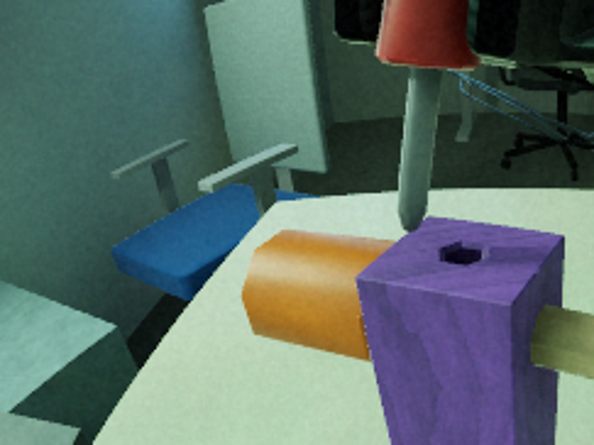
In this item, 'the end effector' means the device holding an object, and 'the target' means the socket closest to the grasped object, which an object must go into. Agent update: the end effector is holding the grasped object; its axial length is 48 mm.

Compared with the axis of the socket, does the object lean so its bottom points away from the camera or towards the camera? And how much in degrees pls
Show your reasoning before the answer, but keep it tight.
If it were straight, the object would be seen about 66° from end-on
It's seen about 71° from end-on
Its rear end leans 71 - 66 = 5° away from the camera, so its bottom points towards the camera
So: 5 degrees towards
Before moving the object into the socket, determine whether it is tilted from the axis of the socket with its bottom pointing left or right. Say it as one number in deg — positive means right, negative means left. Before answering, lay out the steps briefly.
Bottom at (410, 230)
30 mm back along its center line: (433, 23)
If it were straight, that would be at (390, 24)
The difference has a component of 43.3 px right
At about 7.97 px/mm, that's 43.3 / 7.97 = 5.4 mm
Its rear end leans asin(5.4 / 30) = 10° that way, so its bottom points left
So: -10
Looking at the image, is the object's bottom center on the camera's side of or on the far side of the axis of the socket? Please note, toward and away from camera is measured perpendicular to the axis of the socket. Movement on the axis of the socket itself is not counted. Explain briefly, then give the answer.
Bottom at (410, 230), socket at (464, 252)
Gap along the axis ≈ 3.5 mm
Pushed straight in, it lands at (412, 251)
Its miss has a component of 6.4 px away from the camera
Scale that way ≈ 3.02 px/mm
Offset = 6.4 / 3.02 = 2.1 mm
So: Far side
